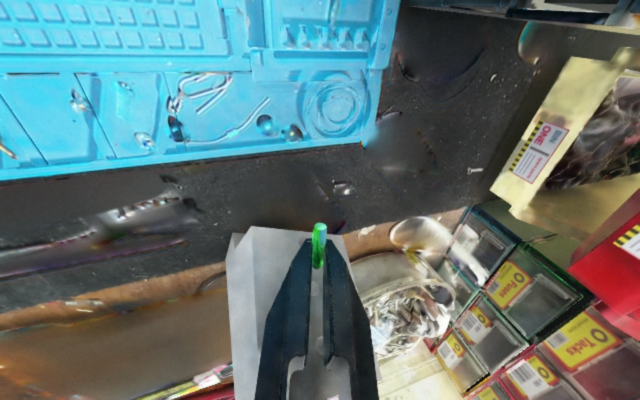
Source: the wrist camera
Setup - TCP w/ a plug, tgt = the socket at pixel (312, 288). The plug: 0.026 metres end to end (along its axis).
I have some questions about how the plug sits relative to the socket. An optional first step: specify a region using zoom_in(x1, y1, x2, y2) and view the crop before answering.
zoom_in(210, 170, 370, 330)
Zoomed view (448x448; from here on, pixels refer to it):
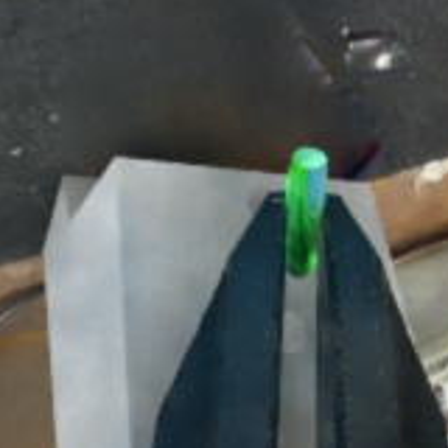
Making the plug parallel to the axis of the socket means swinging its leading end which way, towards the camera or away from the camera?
towards
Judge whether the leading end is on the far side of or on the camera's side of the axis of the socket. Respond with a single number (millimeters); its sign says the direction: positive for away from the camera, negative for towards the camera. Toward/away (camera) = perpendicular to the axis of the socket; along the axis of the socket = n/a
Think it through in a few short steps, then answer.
Leading end at [298, 269], socket at [287, 331]
Gap along the axis ≈ 25.5 mm
Pushed straight in, it lands at [236, 316]
Its miss has a component of 35.1 px towards the camera
Scale that way ≈ 3.93 px/mm
Offset = 35.1 / 3.93 = 8.9 mm
=> -8.9
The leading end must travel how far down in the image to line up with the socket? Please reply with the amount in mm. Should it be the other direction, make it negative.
+8.7
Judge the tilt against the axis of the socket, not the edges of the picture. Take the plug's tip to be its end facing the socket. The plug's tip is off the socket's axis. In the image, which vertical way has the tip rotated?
Down
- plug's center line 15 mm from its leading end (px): [306, 209]
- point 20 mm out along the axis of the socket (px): [337, 297]
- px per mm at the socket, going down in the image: 4.8
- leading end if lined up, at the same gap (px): [353, 287]
